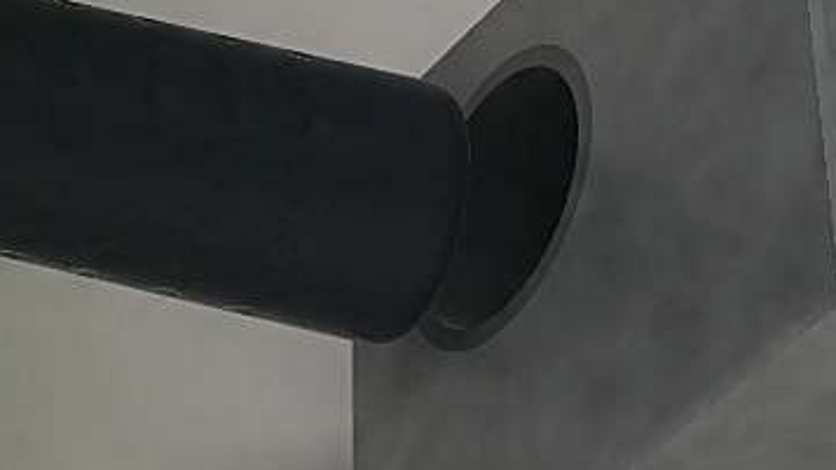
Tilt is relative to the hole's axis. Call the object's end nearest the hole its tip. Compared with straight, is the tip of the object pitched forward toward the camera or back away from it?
The tip is pitched forward toward the camera.

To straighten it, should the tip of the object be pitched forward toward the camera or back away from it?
The tip should be pitched back away from the camera.

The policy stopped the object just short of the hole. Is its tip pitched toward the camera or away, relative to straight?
Its tip is pitched toward the camera.

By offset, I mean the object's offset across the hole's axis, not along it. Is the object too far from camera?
Yes

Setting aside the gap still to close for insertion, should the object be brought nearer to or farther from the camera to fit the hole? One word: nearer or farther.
nearer

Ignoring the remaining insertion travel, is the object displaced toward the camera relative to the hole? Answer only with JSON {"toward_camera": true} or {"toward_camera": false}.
{"toward_camera": false}

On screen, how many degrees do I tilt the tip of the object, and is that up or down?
7°, down

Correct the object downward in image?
No

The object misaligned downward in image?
Yes

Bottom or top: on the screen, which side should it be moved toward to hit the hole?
top
